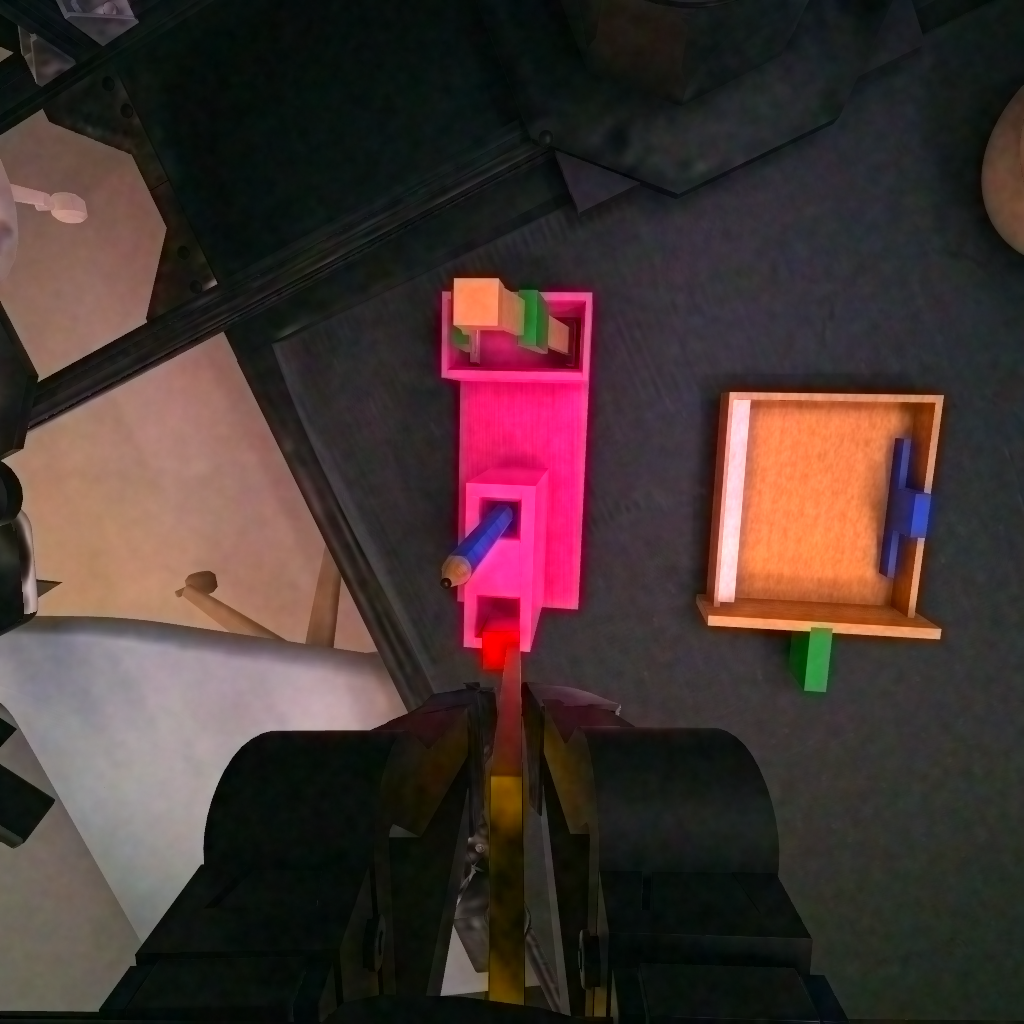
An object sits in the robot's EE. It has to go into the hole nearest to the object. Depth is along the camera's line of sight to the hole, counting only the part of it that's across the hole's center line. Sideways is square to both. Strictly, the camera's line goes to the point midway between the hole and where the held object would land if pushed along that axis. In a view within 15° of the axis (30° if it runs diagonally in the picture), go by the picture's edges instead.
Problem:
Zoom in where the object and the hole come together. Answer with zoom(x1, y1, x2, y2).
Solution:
zoom(440, 550, 580, 690)
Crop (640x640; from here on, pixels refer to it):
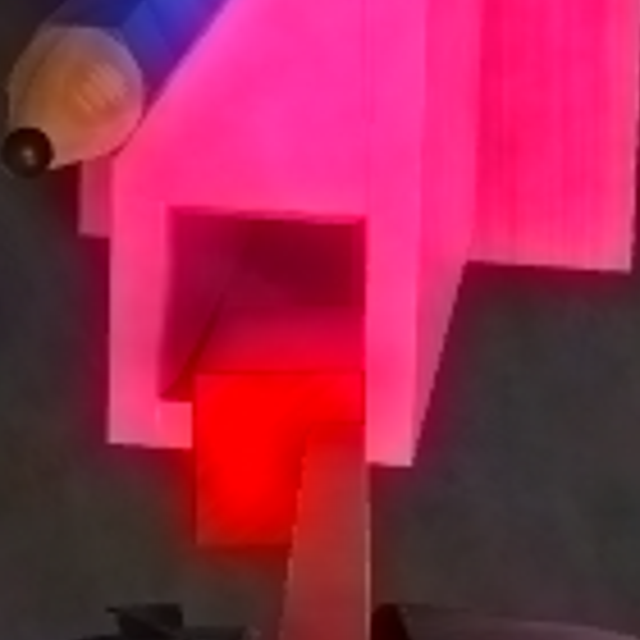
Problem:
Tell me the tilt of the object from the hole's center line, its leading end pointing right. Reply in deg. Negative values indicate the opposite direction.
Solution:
-1
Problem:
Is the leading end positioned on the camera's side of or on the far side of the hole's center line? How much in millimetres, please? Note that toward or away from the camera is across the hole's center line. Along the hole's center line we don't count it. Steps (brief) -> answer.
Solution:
Leading end at (294, 377), hole at (261, 308)
Gap along the axis ≈ 5.6 mm
Pushed straight in, it lands at (301, 359)
Its miss has a component of 31.1 px away from the camera
Scale that way ≈ 8.64 px/mm
Offset = 31.1 / 8.64 = 3.6 mm
So: far side, 3.6 mm
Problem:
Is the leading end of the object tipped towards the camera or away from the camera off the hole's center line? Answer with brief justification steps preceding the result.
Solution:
If it were straight, the object would be seen about 22° from end-on
It's seen about 7° from end-on
Its tail end leans 22 - 7 = 15° towards the camera, so its leading end points away from the camera
So: away
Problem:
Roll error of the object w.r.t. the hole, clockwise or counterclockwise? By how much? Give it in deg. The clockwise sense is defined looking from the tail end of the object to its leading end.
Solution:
counterclockwise, 3°
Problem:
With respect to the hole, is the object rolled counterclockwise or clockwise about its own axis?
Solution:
counterclockwise
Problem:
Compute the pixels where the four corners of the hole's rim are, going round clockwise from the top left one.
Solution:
(164, 204), (364, 218), (358, 410), (161, 396)
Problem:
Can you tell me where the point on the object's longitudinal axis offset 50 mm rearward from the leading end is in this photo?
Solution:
(282, 441)
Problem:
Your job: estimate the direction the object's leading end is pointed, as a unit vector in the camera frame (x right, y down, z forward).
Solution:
[0.01, 0.08, 1.00]
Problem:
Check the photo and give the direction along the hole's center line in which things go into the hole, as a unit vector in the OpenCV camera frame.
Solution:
[0.13, -0.17, 0.98]
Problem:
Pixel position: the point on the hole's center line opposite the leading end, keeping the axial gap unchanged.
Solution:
(254, 325)
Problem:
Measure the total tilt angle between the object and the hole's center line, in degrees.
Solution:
16°
